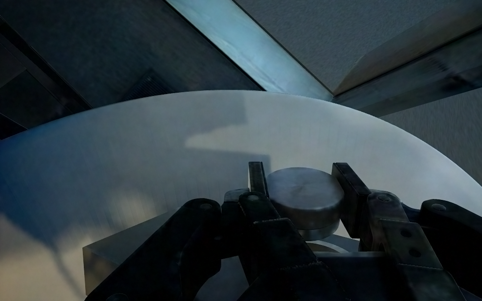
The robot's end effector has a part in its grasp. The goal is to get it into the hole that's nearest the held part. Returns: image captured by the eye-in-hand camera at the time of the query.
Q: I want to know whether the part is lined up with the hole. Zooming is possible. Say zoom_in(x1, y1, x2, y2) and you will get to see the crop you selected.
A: zoom_in(240, 131, 410, 301)
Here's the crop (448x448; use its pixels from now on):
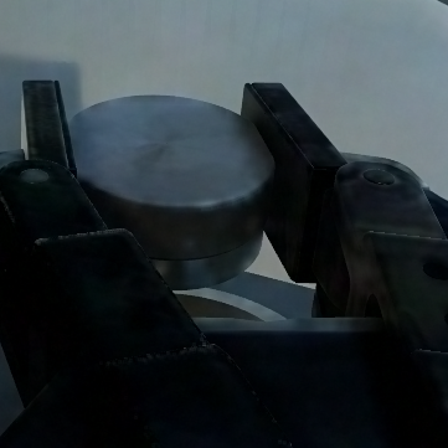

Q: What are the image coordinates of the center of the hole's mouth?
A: [182, 342]

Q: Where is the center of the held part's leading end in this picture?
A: [159, 223]

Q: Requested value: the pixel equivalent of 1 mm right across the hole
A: 5.4

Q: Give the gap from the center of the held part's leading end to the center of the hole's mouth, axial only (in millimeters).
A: 22.0 mm

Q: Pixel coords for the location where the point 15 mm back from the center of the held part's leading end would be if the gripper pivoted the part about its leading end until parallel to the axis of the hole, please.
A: [163, 148]

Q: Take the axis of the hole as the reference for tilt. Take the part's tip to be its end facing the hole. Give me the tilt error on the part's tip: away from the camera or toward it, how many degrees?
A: Away from the camera, 14°

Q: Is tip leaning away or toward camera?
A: away

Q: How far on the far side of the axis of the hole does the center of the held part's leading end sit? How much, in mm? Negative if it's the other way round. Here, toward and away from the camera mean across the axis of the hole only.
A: +3.2

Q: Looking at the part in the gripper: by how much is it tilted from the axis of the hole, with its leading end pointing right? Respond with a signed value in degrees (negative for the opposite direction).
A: 0
